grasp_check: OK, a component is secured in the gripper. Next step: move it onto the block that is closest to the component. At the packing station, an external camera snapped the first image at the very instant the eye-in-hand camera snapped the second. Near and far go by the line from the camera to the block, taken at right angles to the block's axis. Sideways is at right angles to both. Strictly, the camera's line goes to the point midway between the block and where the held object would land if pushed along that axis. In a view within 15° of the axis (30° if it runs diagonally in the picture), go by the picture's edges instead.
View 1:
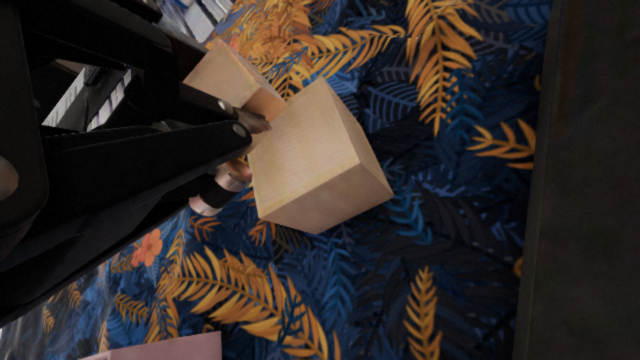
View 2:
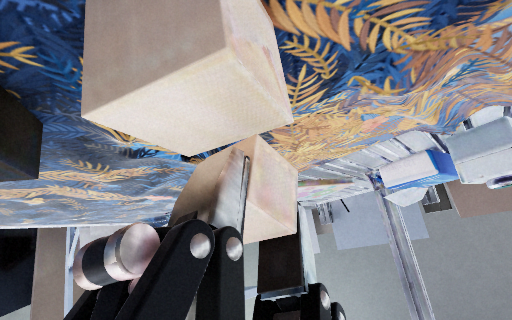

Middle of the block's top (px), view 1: (291, 144)
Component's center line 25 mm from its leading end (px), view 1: (223, 91)
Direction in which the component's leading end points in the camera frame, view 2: [0.11, -0.79, 0.61]
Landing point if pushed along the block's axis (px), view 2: (247, 132)
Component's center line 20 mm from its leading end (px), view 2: (246, 203)
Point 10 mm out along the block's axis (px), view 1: (279, 135)
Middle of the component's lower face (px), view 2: (252, 164)
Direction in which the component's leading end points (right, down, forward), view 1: [0.27, -0.01, 0.96]
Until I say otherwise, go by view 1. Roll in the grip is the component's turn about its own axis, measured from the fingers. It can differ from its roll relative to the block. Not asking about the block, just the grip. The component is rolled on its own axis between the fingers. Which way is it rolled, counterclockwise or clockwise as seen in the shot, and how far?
Counterclockwise, 2°
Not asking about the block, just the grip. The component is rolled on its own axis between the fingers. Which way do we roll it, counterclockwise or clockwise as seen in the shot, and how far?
Clockwise, 2°
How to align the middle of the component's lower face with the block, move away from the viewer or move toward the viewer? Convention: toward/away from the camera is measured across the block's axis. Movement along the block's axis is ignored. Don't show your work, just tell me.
Toward
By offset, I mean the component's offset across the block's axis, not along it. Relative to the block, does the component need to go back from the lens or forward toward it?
Forward toward the lens, 25.1 mm.
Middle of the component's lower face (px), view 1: (251, 105)
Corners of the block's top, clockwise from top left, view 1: (242, 131), (322, 74), (360, 162), (258, 219)
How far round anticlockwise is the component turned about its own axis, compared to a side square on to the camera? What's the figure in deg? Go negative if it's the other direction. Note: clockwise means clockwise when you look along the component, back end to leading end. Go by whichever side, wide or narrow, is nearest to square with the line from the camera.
-22
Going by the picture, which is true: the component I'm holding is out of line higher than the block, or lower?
higher
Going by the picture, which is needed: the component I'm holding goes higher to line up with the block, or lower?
lower
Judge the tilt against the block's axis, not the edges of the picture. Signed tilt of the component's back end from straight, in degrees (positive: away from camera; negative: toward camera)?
-24°
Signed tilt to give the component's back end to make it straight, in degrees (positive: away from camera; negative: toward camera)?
+24°
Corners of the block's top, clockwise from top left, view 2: (78, 117), (227, 47), (294, 122), (188, 157)
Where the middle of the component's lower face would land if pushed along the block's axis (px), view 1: (270, 119)
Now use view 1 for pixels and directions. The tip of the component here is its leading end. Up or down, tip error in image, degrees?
Up 7°
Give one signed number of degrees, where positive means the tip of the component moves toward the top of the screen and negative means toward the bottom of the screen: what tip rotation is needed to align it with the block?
-7
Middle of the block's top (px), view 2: (201, 120)
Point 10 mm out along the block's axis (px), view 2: (204, 143)
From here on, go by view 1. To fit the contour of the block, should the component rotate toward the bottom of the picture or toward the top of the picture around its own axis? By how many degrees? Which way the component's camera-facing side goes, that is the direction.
Down, 14 deg
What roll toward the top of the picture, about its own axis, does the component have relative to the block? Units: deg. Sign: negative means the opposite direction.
+14
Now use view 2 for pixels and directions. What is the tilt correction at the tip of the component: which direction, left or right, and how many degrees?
Left, 15°
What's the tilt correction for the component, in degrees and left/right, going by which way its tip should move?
15° left
